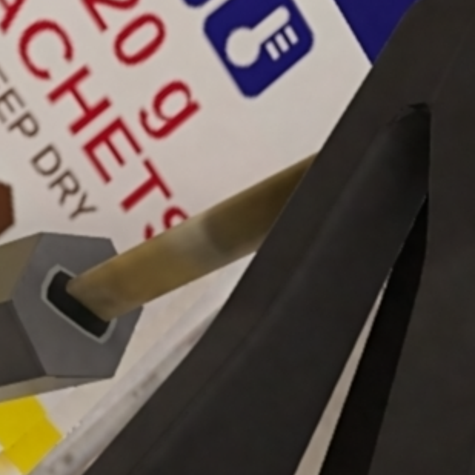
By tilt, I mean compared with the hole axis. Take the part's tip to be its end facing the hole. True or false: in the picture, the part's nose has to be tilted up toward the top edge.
True
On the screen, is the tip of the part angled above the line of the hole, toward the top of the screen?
No
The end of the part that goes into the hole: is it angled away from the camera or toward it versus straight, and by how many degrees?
Away from the camera, 4°
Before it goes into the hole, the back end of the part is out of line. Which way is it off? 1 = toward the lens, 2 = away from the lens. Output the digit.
1
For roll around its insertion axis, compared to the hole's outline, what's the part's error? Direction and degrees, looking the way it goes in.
Clockwise 5°
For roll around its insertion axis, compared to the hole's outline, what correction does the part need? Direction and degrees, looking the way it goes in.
Counterclockwise 5°
